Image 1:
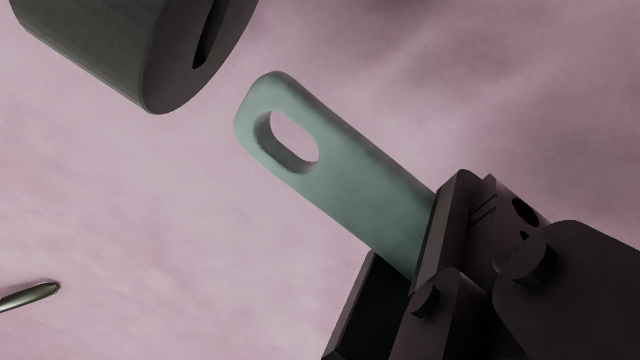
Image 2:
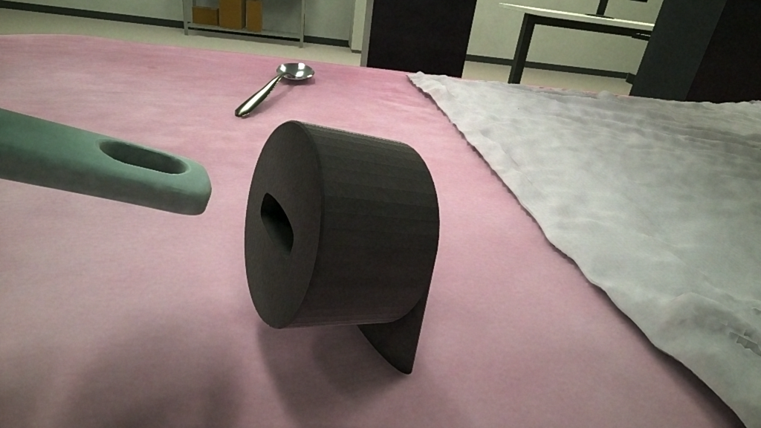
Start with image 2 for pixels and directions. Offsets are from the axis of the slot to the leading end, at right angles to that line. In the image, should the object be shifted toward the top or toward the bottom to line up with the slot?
Toward the bottom

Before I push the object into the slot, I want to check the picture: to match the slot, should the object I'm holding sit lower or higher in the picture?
lower

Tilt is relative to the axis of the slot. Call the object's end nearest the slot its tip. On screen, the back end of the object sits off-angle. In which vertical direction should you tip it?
Down

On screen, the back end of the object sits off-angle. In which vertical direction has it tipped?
Up

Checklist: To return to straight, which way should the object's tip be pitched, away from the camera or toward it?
The tip should be pitched 4.4° toward the camera.

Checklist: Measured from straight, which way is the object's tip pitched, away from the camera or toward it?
The tip is pitched 4.4° away from the camera.

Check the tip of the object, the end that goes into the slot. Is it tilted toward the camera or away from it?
Away from it

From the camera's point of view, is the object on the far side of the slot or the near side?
The far side

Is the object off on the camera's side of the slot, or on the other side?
the other side

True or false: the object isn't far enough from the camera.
False
